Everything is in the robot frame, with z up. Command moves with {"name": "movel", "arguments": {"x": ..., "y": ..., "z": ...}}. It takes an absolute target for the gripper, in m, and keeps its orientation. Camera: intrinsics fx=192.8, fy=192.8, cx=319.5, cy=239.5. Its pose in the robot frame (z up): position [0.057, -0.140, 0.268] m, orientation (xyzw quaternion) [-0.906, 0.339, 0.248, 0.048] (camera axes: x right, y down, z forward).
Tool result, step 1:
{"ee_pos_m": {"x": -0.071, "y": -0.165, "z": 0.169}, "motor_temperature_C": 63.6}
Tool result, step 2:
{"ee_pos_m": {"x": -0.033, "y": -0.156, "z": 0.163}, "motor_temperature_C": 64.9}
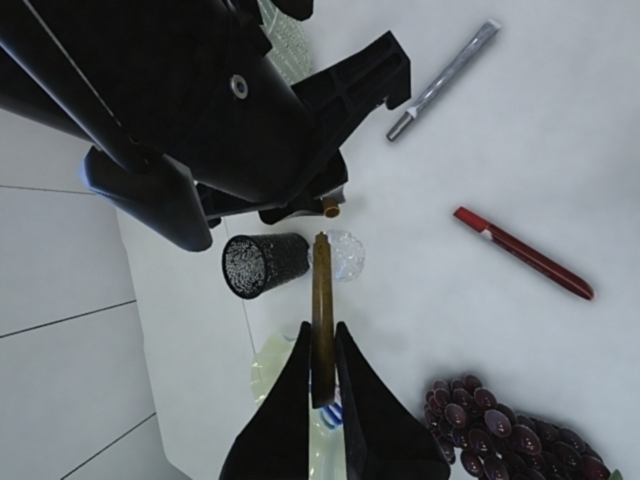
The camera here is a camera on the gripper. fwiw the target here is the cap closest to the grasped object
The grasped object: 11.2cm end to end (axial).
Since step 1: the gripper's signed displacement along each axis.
{"x": 0.038, "y": 0.009, "z": -0.006}
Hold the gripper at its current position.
{"name": "movel", "arguments": {"x": -0.033, "y": -0.156, "z": 0.163}}
